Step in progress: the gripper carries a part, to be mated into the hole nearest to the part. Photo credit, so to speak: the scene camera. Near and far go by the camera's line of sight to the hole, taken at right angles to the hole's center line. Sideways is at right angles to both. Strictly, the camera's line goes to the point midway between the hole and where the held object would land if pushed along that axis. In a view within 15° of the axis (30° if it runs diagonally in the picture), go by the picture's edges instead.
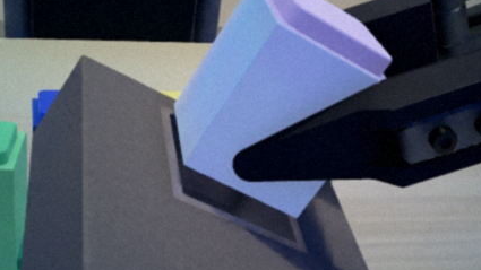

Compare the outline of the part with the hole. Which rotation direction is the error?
Clockwise

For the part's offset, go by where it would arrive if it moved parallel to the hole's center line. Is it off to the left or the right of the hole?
left

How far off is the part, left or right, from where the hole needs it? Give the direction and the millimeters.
2.4 mm left

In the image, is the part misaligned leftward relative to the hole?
Yes

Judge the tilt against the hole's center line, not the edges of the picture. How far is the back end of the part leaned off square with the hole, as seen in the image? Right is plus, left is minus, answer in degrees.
-4°

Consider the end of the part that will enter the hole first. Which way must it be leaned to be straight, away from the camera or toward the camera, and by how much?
Away from the camera, 4°
